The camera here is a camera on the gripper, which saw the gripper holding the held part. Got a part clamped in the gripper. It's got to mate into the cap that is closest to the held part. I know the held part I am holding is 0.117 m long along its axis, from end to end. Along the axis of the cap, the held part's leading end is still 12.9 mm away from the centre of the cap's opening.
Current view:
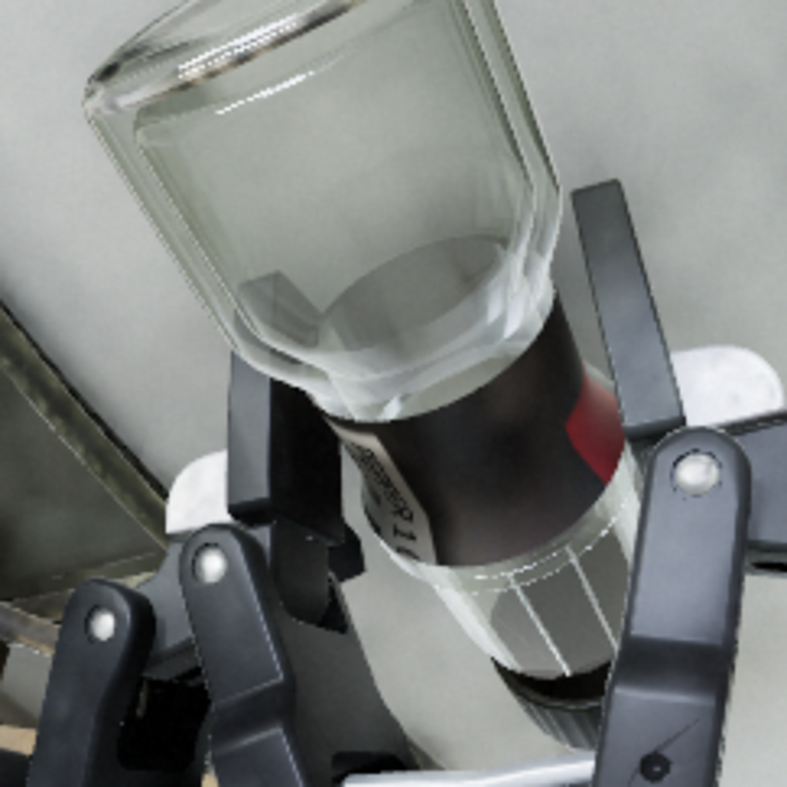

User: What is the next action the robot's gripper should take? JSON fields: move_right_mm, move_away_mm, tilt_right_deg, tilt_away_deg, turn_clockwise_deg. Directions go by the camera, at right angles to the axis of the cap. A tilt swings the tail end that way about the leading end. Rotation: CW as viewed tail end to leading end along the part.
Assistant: {"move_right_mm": 2.4, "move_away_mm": 2.1, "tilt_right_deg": 0, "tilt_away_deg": 3, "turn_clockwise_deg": 0}
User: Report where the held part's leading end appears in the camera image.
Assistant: [562, 592]
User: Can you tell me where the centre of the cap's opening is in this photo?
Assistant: [587, 614]
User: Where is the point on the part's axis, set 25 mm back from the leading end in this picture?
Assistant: [522, 515]
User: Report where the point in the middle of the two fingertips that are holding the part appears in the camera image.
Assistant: [439, 254]
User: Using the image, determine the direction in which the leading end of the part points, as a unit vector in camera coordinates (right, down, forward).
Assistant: [0.33, 0.73, 0.60]
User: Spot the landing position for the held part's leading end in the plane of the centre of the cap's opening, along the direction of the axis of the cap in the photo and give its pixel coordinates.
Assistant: [580, 627]
